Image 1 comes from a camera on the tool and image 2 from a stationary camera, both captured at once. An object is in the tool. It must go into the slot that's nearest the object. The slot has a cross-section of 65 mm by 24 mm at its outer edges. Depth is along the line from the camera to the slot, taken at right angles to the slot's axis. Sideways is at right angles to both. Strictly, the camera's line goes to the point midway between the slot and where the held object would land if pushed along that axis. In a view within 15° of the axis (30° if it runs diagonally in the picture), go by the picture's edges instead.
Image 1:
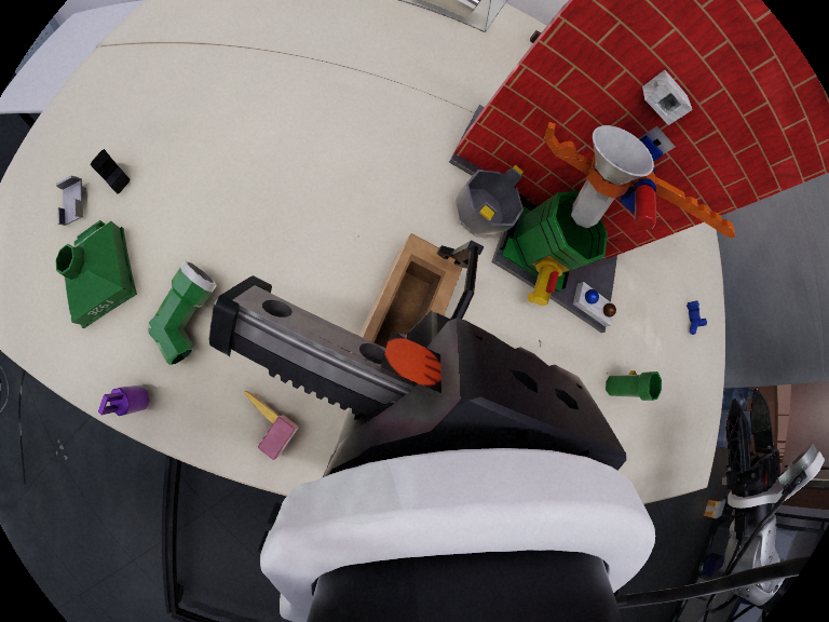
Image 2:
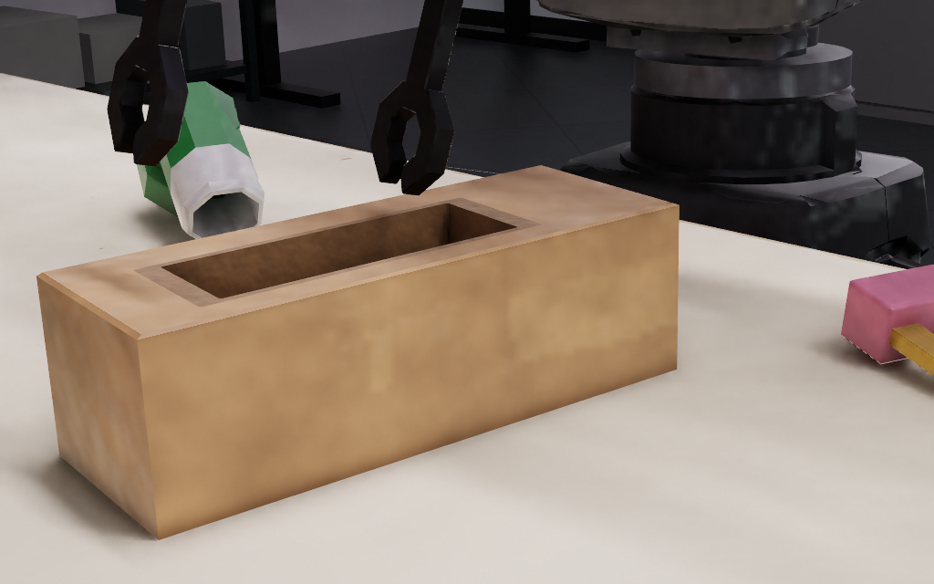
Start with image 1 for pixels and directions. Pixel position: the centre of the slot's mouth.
(408, 310)
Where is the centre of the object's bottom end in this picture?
(431, 299)
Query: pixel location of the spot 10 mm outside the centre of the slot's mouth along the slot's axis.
(412, 308)
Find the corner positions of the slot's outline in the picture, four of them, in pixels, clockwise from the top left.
(410, 260), (441, 276), (405, 363), (371, 348)
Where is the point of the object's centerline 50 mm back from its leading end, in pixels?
(447, 302)
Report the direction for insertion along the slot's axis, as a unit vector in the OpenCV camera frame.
[-0.29, 0.15, 0.95]
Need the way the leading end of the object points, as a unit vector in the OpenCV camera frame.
[-0.10, -0.06, 0.99]
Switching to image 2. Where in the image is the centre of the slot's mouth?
(344, 246)
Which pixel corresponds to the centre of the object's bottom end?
(275, 174)
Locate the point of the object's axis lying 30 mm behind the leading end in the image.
(309, 17)
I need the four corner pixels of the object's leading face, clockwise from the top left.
(110, 149), (392, 181), (424, 197), (137, 166)
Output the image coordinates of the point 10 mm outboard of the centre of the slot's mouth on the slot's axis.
(341, 195)
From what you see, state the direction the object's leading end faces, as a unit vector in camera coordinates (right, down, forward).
[-0.24, 0.94, 0.22]
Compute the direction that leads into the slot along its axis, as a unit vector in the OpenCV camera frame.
[0.03, 0.95, 0.32]
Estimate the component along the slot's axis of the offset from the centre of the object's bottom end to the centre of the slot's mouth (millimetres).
14 mm
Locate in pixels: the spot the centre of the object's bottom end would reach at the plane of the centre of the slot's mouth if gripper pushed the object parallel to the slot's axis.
(280, 246)
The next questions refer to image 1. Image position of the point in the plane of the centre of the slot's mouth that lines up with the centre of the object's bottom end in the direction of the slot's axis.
(424, 303)
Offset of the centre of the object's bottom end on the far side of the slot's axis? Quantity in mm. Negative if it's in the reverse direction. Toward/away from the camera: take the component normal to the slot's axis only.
+12
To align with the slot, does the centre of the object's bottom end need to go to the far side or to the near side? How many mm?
near side, 12 mm
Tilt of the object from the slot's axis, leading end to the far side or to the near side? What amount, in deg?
far side, 16 degrees
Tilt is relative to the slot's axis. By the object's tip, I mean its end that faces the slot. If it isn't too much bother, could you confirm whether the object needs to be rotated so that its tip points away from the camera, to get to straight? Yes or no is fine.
No
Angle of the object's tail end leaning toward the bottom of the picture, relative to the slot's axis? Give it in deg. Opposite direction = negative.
+5
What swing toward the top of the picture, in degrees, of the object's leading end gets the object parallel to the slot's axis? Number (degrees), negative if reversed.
-5
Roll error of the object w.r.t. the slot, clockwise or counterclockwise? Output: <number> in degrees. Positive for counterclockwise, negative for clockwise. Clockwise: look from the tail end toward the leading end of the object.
0
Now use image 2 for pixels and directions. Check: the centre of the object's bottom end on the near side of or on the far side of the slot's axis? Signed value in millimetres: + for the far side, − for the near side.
+3
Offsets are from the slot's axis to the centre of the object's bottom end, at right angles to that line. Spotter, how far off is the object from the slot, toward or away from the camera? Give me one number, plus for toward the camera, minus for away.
-3 mm
